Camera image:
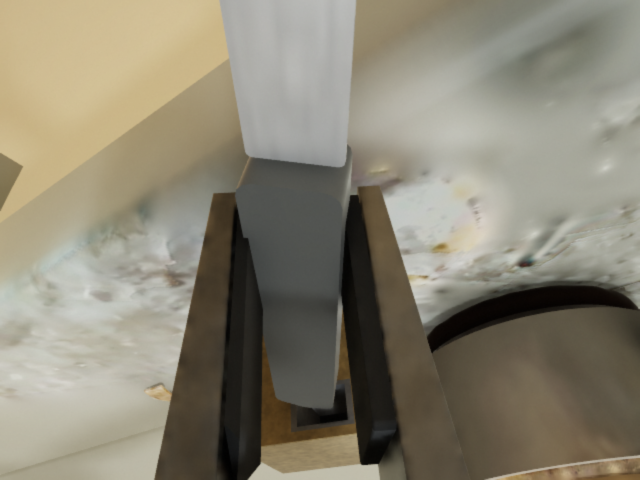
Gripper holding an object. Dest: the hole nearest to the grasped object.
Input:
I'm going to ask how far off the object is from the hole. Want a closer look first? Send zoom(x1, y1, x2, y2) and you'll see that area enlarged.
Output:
zoom(150, 190, 440, 480)
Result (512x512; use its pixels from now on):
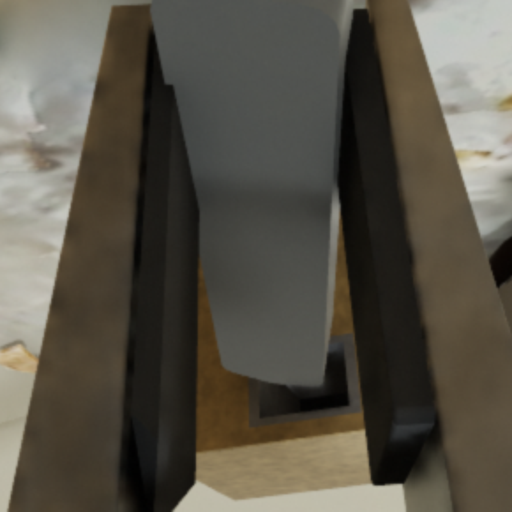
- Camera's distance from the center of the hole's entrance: 17.3 cm
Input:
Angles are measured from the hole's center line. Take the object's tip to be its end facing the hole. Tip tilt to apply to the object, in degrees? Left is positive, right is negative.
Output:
-14.9°
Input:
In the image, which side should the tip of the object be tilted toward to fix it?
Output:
Right
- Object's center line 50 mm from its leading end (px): (271, 219)
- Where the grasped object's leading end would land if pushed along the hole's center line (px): (309, 386)
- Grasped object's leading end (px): (278, 350)
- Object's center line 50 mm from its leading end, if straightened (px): (176, 231)
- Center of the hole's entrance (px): (302, 379)
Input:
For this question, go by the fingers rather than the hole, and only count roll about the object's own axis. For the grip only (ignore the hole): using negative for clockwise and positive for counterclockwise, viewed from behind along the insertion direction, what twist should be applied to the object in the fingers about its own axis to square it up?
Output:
13.5°
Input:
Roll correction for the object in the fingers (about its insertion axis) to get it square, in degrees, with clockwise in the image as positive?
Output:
-13.5°
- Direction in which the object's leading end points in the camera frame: [0.00, 0.62, 0.79]
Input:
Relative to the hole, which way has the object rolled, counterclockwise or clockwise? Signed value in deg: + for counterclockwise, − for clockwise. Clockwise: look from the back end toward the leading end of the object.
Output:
-13.2
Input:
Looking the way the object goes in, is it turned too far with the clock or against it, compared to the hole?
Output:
With it
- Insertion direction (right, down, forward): [0.26, 0.58, 0.77]
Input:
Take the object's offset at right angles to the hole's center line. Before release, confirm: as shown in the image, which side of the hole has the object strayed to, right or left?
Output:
Right
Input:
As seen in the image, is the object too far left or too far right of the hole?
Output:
Too far right
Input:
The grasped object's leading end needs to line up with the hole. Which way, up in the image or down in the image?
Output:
Up
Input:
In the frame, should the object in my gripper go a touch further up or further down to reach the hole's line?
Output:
up
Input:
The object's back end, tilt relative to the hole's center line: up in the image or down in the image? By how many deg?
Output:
Up, 1.0°
